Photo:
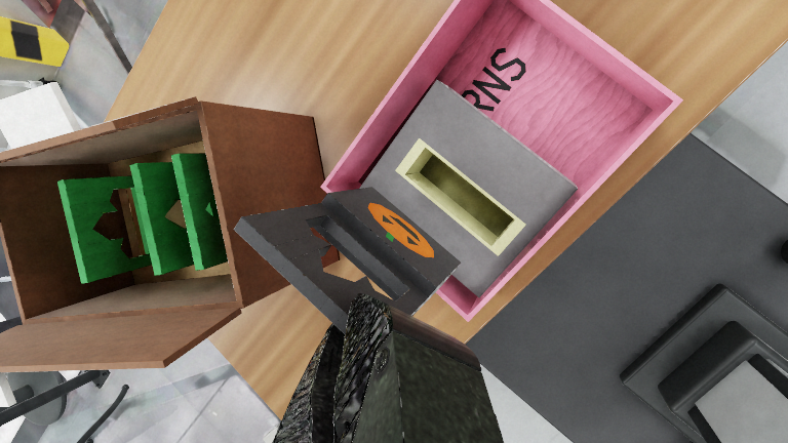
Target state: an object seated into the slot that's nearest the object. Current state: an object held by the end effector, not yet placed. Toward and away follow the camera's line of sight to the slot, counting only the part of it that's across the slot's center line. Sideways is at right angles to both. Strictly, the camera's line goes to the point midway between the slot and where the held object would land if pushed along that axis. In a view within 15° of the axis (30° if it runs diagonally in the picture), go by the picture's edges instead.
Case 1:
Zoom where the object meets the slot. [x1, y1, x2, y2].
[230, 50, 580, 400]
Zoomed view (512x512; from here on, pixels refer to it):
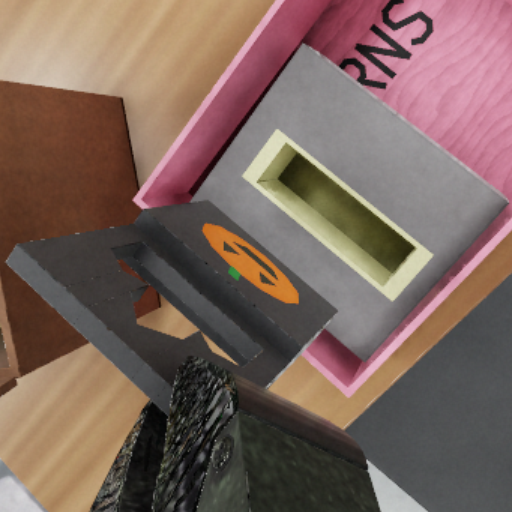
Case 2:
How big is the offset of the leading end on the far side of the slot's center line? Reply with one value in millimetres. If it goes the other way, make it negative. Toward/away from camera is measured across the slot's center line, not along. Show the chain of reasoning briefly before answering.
Leading end at [257, 272], slot at [334, 214]
Gap along the axis ≈ 28.6 mm
Pushed straight in, it lands at [278, 260]
Its miss has a component of 70.5 px further from the camera
Scale that way ≈ 2.39 px/mm
Offset = 70.5 / 2.39 = 29.5 mm
Answer: 29.5
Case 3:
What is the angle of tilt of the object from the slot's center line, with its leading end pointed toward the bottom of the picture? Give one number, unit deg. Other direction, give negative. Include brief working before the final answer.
Leading end at [257, 272]
50 mm back along its center line: [206, 296]
If it were straight, that would be at [208, 300]
The difference has a component of 3.9 px toward the top of the picture
At about 3.29 px/mm, that's 3.9 / 3.29 = 1.2 mm
Its rear end leans asin(1.2 / 50) = 1° that way, so its leading end points toward the bottom of the picture
Answer: 1
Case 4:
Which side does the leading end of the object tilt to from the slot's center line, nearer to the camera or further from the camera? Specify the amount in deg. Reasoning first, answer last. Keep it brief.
Leading end at [257, 272]
50 mm back along its center line: [206, 296]
If it were straight, that would be at [208, 300]
The difference has a component of 0.1 px nearer to the camera
At about 2.99 px/mm, that's 0.1 / 2.99 = 0.0 mm
Its rear end leans asin(0.0 / 50) = 0° that way
Answer: 0°
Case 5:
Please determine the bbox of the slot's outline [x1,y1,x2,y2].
[256, 141, 417, 287]
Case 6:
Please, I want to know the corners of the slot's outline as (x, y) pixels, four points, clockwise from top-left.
[286, 141], [417, 248], [383, 287], [256, 182]
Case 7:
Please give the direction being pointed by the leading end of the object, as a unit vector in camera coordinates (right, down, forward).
[0.34, -0.12, 0.93]
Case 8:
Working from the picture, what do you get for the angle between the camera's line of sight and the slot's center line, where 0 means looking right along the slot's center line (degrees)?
12
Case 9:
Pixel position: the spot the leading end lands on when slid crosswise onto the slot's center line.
[318, 221]
